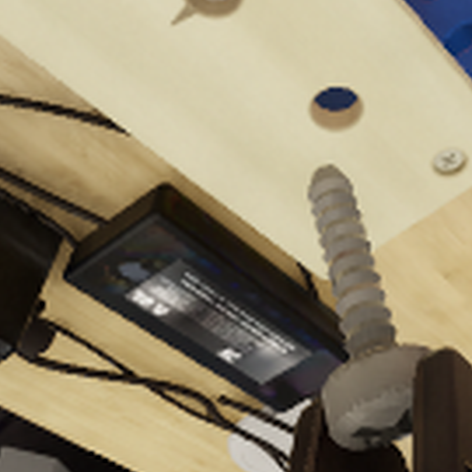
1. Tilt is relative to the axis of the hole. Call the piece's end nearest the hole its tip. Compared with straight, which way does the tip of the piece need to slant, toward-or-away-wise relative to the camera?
Away from the camera
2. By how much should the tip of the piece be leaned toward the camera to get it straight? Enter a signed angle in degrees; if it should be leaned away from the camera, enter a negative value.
-14°
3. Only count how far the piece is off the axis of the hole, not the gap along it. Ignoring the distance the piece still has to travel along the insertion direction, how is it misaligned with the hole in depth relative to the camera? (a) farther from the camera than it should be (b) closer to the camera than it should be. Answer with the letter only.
b
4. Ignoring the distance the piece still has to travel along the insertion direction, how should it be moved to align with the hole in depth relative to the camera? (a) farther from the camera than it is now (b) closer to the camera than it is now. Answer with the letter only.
a
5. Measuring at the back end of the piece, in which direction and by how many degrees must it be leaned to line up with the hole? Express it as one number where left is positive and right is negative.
+11°
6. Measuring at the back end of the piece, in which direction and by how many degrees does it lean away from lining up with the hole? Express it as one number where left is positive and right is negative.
-11°
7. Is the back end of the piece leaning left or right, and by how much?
Right, 11°
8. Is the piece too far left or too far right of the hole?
left
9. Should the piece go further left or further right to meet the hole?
right
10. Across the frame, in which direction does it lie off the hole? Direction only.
left
